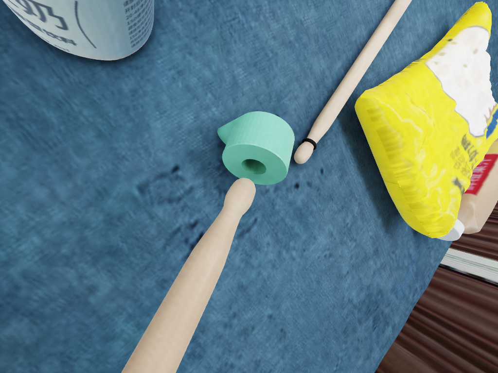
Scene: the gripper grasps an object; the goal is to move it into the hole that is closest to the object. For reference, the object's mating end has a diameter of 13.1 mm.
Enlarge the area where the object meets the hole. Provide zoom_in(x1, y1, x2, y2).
zoom_in(140, 130, 300, 290)
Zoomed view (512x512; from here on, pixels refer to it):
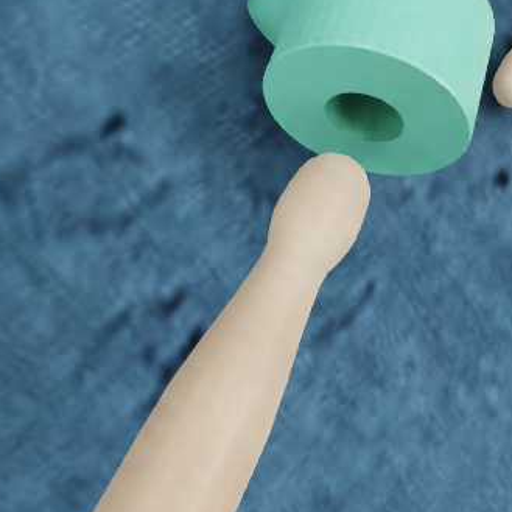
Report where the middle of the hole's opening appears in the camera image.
(364,118)
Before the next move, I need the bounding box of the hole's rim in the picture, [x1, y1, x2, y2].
[324, 92, 404, 142]
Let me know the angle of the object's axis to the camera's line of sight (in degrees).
53
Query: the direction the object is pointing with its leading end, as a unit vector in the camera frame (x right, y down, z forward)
[0.37, -0.73, 0.58]
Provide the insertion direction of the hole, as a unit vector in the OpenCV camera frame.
[0.26, -0.85, 0.46]
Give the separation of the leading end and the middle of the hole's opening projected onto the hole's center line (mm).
10.6
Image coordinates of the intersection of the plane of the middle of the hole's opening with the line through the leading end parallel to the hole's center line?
(362,112)
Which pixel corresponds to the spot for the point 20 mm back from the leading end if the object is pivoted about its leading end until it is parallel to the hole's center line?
(310,275)
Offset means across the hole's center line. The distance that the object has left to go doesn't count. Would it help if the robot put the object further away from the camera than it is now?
Yes
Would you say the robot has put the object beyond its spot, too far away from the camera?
No
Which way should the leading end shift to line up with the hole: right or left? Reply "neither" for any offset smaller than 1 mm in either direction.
neither
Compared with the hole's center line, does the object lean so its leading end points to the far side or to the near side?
far side
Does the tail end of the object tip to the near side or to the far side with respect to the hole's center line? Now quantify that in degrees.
8 degrees to the near side
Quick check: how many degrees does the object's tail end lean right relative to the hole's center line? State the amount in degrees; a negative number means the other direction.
-8
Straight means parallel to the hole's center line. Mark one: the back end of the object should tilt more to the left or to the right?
right
